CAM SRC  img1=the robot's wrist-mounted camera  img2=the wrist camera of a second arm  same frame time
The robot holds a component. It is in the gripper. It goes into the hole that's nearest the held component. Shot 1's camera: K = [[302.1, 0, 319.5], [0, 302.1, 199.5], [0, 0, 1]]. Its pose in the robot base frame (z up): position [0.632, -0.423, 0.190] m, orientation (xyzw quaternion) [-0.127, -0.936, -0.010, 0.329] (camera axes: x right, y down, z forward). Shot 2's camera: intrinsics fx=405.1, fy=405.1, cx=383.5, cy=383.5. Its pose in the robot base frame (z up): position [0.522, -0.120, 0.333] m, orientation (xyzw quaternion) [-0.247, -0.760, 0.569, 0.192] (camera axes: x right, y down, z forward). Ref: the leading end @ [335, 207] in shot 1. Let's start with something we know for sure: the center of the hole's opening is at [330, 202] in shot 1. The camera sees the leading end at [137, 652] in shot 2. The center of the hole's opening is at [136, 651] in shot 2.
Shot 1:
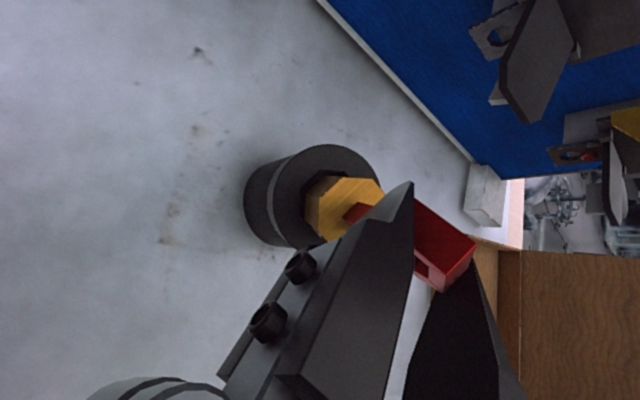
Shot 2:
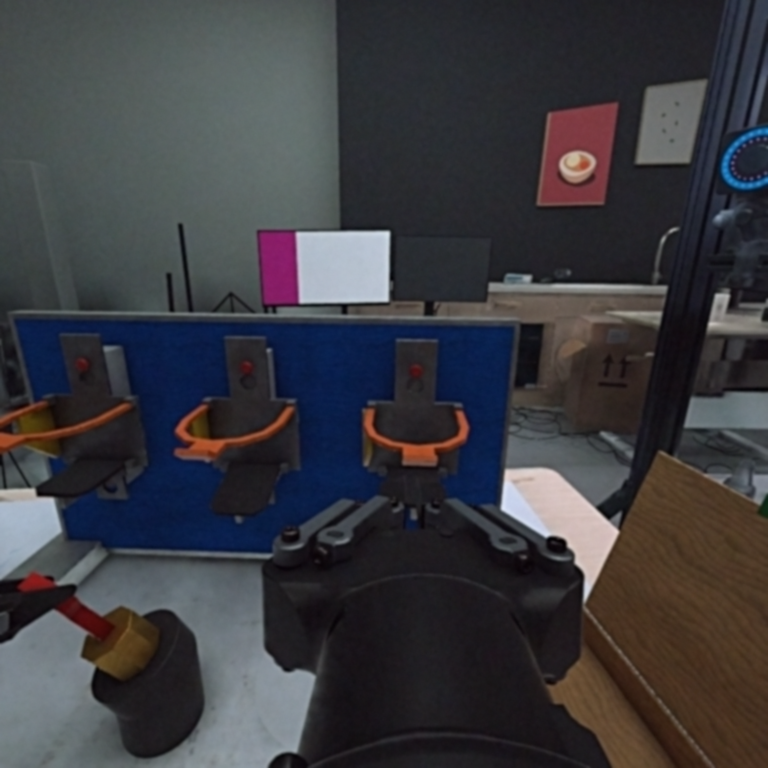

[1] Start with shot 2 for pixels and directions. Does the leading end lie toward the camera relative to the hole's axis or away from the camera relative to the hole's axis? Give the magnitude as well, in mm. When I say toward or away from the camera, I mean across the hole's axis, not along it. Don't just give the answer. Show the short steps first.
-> Shot 2: leading end at [137, 652], hole at [136, 651]
Shot 1: leading end at [335, 207], hole at [330, 202]
Let g be the gap along the axis, d the offset away from shot 2's camera, and s the offset downward in shot 2
s ≈ -0.1 mm
In shot 2 it looks -0.8 mm out along the axis: 0.78 g + 0.63 d = -0.8
In shot 1 it looks 2.9 mm out along the axis: 0.32 g - 0.64 d - 0.7 s = 2.9
Solving: g = 1.8 mm, d = -3.5 mm
=> 3.5 mm toward

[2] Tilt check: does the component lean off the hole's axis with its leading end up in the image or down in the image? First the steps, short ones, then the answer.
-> Leading end at [137, 652]
50 mm back along its center line: [86, 619]
If it were straight, that would be at [91, 612]
The difference has a component of 8.6 px down in the image
At about 2.1 px/mm, that's 8.6 / 2.1 = 4.1 mm
Its tail end leans asin(4.1 / 50) = 5° that way, so its leading end points up in the image
=> Up
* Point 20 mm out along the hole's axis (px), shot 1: [344, 203]
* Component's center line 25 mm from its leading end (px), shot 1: [350, 213]
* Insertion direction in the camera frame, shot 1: [-0.29, -0.03, 0.96]
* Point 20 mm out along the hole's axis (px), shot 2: [119, 636]
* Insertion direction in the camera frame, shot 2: [0.30, 0.83, 0.48]
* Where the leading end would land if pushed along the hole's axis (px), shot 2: [138, 653]
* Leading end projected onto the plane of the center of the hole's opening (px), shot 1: [334, 207]

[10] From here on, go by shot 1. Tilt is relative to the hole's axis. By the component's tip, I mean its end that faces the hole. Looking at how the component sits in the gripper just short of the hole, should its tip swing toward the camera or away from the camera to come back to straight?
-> Its tip should swing 3° toward the camera.

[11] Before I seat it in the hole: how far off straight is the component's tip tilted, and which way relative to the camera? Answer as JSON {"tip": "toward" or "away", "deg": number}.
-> {"tip": "away", "deg": 3}
